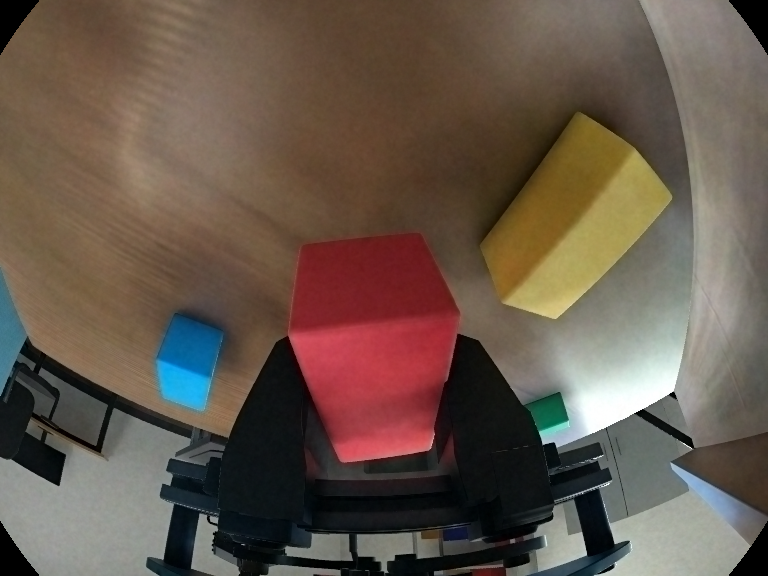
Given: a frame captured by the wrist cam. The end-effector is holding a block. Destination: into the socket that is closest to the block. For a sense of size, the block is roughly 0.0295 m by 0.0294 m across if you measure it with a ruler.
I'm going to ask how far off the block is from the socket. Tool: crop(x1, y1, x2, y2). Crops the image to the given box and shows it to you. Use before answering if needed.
crop(230, 210, 560, 540)
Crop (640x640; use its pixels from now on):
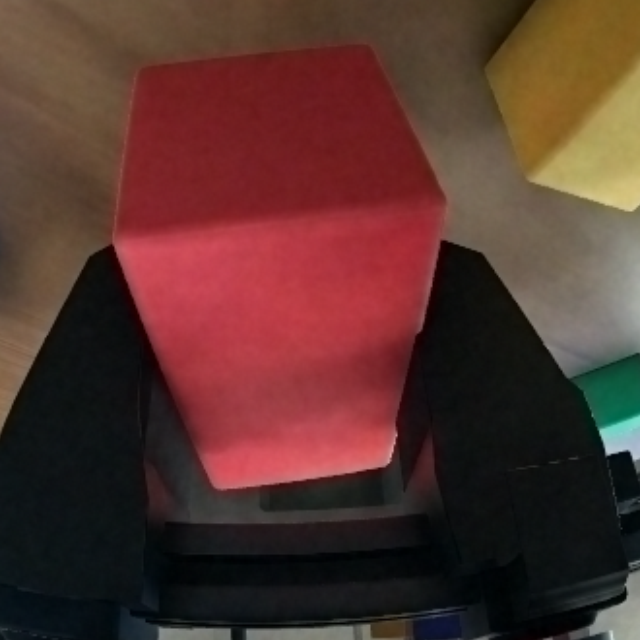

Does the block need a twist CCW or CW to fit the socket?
It needs a 6° twist CW.

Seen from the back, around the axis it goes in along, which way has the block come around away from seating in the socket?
Counterclockwise

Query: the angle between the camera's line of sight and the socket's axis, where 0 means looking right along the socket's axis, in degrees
15

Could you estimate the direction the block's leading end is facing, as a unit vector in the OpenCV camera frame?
[0.03, 0.78, 0.63]

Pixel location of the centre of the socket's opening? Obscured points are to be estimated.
(328, 442)

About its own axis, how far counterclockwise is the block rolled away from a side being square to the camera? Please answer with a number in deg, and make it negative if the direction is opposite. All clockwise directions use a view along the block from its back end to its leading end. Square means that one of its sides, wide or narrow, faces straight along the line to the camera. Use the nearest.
3

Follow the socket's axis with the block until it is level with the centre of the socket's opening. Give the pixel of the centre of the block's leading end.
(294, 445)

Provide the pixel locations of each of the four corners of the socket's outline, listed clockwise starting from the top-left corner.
(258, 381), (390, 374), (404, 503), (259, 511)

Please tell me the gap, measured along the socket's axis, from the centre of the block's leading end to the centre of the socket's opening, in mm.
28.0

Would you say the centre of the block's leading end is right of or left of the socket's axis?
left

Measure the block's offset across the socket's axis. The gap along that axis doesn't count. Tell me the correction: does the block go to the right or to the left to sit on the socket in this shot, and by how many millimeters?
To the right, 7.3 millimeters

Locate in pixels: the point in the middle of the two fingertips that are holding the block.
(287, 302)

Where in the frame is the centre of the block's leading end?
(290, 406)

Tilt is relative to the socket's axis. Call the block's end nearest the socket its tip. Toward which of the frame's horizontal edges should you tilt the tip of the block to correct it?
Toward the top edge

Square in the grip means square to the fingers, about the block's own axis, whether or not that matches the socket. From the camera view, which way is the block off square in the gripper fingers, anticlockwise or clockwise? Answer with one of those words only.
anticlockwise

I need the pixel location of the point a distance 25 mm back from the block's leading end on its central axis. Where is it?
(283, 327)

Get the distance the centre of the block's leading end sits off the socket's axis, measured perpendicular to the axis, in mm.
7.4
